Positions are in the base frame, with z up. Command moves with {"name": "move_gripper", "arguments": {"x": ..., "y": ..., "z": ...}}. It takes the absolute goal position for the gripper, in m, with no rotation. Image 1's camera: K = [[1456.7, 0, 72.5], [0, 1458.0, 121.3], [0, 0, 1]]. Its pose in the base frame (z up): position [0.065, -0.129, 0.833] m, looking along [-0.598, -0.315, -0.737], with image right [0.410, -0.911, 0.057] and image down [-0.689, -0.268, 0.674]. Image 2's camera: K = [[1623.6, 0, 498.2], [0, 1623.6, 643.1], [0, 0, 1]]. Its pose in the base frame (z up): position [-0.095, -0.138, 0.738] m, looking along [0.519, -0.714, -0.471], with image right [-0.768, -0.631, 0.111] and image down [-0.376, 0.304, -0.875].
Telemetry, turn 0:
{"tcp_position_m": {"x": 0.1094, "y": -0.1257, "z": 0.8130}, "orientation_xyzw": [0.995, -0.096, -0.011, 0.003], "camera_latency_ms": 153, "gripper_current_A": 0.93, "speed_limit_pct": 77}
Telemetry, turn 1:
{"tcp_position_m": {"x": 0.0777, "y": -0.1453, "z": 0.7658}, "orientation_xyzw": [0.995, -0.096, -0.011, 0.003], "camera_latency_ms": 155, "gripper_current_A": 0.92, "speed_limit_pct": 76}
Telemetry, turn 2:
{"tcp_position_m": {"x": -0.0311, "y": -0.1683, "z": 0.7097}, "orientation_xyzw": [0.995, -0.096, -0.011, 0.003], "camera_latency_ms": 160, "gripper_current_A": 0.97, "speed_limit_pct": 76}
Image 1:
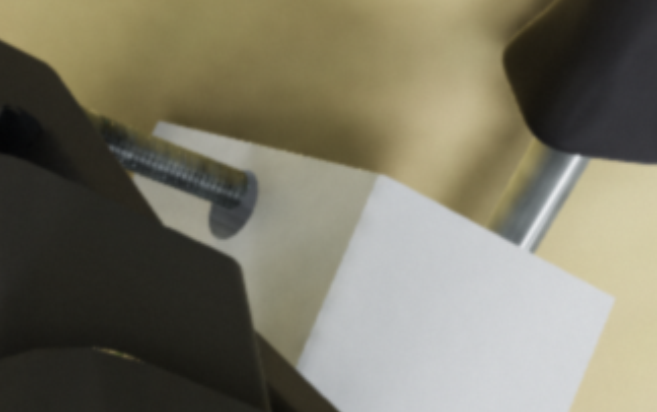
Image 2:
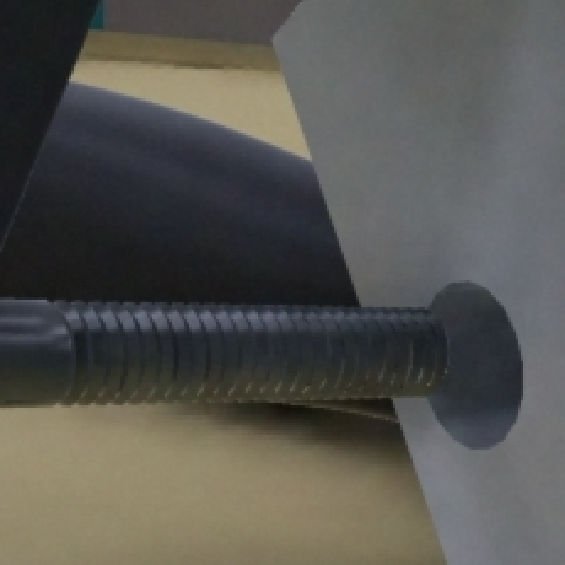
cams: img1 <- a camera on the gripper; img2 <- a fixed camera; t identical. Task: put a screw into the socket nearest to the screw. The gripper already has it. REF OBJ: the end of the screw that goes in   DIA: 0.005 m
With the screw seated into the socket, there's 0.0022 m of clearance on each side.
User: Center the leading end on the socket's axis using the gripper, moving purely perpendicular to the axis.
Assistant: {"name": "move_gripper", "arguments": {"x": -0.0334, "y": -0.1678, "z": 0.7095}}

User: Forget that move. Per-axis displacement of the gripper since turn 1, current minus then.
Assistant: {"x": -0.1088, "y": -0.0230, "z": -0.0561}

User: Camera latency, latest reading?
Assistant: 160 ms

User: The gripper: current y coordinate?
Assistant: -0.1683
